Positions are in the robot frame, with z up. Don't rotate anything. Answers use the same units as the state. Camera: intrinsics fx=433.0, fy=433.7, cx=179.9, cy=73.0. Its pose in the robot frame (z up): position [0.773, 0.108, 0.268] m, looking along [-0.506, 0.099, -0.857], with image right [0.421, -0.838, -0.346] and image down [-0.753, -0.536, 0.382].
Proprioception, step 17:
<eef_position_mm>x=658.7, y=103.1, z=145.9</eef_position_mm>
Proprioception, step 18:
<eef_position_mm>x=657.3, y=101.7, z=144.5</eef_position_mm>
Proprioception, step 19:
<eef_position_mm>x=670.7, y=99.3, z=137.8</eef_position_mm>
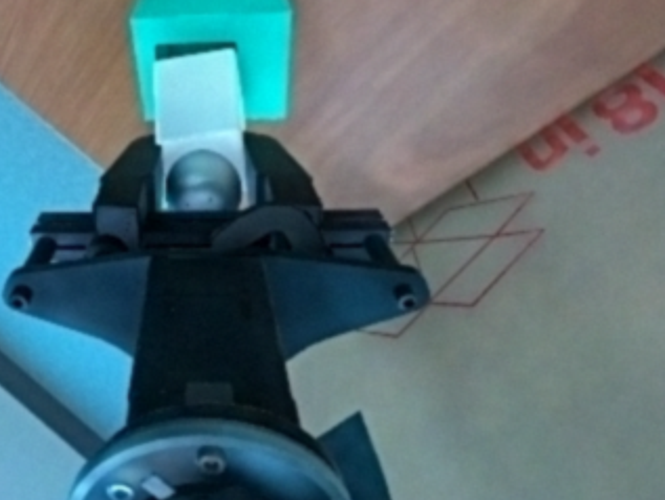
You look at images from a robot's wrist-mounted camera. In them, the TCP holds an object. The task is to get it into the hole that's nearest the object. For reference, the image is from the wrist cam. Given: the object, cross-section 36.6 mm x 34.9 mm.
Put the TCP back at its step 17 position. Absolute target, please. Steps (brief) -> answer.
Now at x=670.7, y=99.3, z=137.8
Move by x=-12.0, y=3.8, z=8.1
x: 670.7 - 12.0 = 658.7
y: 99.3 + 3.8 = 103.1
z: 137.8 + 8.1 = 145.9
Answer: x=658.7, y=103.1, z=145.9
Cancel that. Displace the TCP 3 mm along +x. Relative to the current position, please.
x=3.0, y=0.0, z=0.0
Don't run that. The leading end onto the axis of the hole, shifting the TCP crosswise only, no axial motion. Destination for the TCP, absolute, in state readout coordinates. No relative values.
x=671.5, y=101.1, z=138.4
